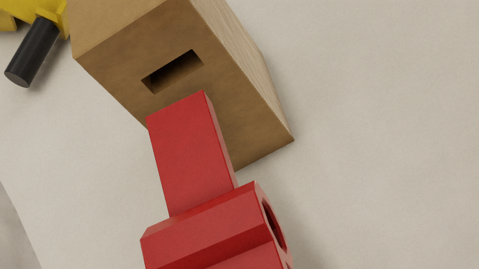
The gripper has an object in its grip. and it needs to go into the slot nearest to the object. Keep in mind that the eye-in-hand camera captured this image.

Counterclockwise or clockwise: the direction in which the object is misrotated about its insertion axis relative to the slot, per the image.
clockwise
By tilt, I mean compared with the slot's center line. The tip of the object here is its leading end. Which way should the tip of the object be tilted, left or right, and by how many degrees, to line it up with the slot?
Right, 2 degrees
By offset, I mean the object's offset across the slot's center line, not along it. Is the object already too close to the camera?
Yes
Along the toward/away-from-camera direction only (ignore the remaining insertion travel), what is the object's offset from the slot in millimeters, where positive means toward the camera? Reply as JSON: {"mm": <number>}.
{"mm": 6.9}
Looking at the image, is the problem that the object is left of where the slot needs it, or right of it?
It's left of it.
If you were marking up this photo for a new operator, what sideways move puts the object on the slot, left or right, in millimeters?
Right, 0.9 mm
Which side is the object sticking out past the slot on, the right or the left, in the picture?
left
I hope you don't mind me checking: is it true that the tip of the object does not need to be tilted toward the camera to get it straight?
Yes
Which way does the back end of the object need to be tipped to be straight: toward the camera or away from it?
The back end needs to be tipped toward the camera.
